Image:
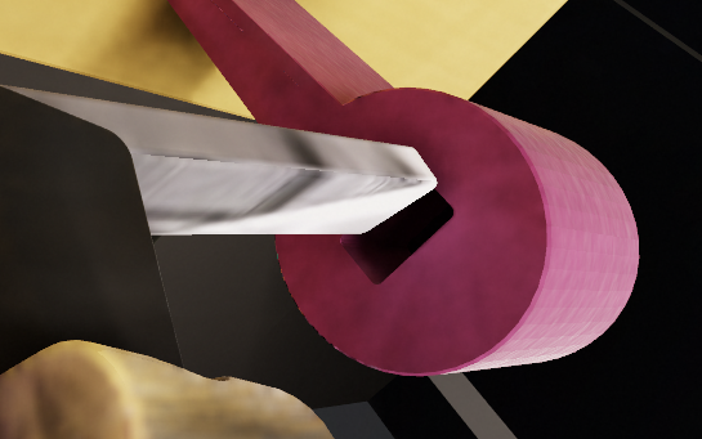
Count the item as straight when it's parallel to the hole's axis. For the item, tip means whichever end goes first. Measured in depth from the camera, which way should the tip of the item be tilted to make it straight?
Toward the camera
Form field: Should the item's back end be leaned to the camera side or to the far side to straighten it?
The back end should be leaned 3° to the far side.
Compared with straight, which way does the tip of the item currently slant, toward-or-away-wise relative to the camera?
Away from the camera
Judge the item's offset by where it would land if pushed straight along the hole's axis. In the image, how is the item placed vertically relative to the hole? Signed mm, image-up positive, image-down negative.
+6 mm
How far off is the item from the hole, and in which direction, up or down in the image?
6 mm up
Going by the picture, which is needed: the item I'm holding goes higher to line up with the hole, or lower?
lower
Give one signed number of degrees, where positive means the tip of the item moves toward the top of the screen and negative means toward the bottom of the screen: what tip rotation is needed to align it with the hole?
-3
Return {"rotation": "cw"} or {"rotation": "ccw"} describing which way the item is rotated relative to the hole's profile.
{"rotation": "cw"}
